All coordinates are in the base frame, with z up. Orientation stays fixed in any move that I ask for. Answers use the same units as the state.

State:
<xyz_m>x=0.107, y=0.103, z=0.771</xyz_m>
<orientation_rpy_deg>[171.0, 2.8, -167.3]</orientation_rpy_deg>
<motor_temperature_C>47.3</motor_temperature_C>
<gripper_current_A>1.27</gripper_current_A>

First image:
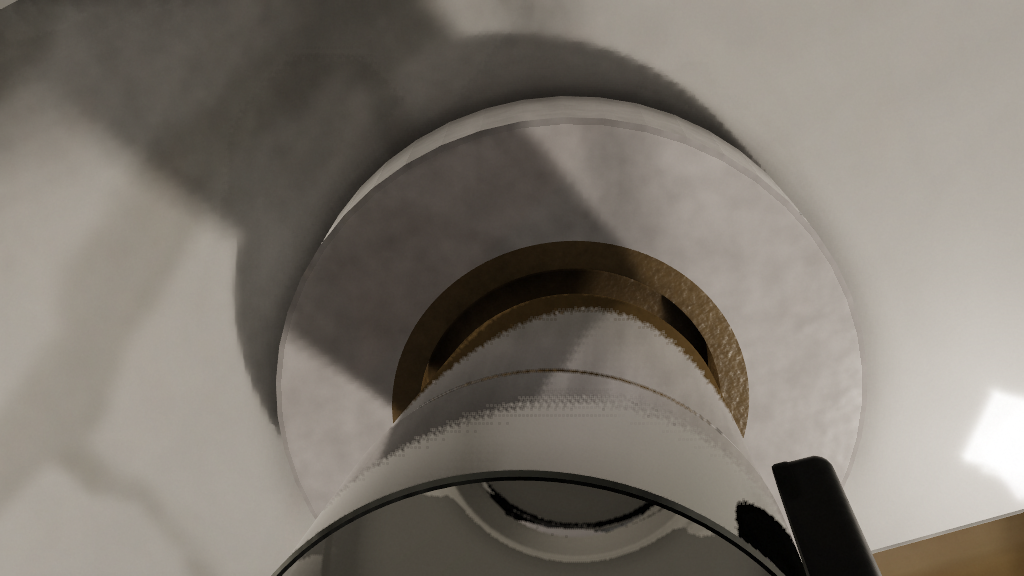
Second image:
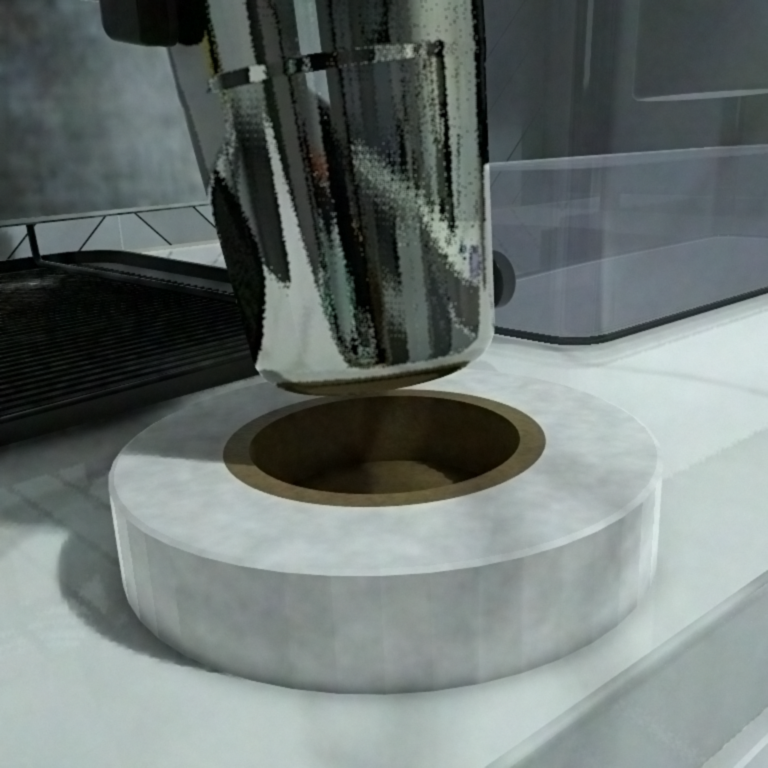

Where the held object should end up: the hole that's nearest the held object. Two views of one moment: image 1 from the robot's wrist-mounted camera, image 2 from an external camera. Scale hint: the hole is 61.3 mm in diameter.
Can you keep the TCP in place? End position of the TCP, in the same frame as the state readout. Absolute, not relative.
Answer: x=0.107, y=0.103, z=0.771

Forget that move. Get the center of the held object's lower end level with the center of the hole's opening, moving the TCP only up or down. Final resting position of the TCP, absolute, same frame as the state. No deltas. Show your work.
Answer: Now at x=0.107, y=0.103, z=0.771
Move by x=0.000, y=0.000, z=-0.015
x: 0.107 + 0.000 = 0.107
y: 0.103 + 0.000 = 0.103
z: 0.771 - 0.015 = 0.756
=> x=0.107, y=0.103, z=0.756
